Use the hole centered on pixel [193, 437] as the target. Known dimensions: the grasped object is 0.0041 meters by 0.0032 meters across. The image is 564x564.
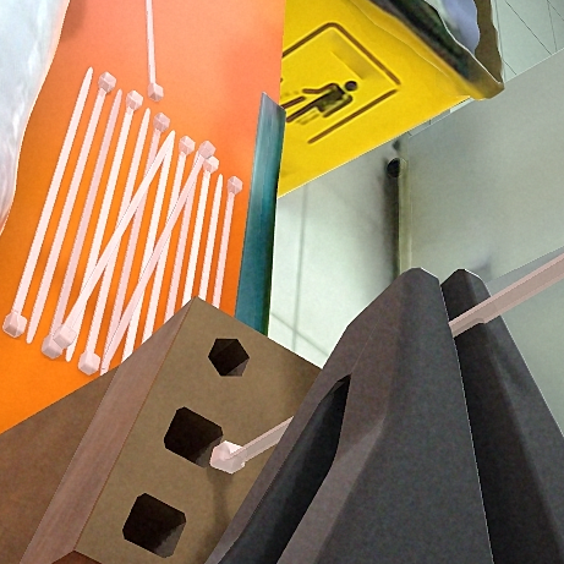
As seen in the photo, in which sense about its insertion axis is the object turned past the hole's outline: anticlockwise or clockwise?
anticlockwise
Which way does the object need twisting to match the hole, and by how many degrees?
Clockwise, 8°
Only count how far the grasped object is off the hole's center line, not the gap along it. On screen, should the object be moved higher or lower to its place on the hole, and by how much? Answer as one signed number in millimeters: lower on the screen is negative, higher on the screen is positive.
+3 mm
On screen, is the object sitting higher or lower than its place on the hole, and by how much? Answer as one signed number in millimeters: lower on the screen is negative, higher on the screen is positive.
-3 mm
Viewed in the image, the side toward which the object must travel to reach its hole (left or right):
Left
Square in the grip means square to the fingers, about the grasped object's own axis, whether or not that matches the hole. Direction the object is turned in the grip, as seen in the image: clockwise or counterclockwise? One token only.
counterclockwise
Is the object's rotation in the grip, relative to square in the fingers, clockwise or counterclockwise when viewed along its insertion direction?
Counterclockwise
